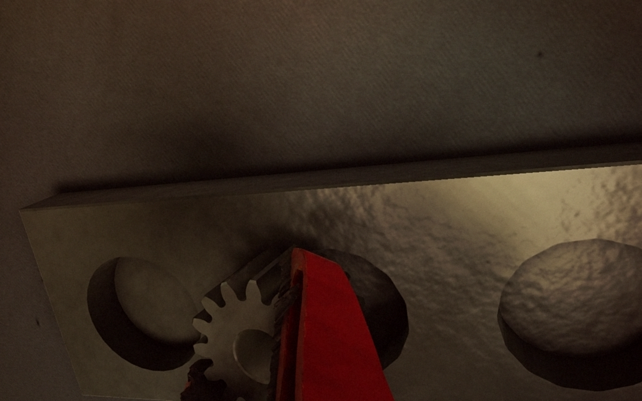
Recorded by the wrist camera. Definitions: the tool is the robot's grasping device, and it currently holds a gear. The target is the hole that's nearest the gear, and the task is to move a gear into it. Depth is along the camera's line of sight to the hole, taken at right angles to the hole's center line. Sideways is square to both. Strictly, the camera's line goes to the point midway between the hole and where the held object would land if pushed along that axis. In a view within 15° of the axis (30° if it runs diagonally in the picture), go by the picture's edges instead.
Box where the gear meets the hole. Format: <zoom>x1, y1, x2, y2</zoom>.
<zoom>150, 91, 460, 401</zoom>
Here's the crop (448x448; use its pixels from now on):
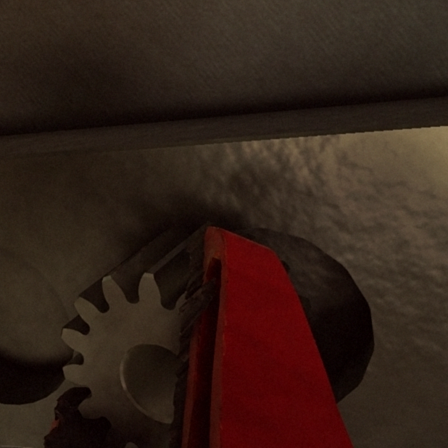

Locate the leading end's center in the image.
(218, 316)

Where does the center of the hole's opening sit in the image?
(266, 326)

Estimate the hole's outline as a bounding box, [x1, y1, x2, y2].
[167, 229, 374, 417]

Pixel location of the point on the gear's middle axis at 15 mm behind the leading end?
(185, 354)

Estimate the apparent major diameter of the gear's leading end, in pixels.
206

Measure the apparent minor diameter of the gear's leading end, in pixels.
161

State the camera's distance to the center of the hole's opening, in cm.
15.5 cm

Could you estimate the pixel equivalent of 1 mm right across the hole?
4.8

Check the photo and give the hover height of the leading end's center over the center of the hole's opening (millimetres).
4

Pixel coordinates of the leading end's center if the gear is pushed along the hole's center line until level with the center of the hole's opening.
(224, 306)
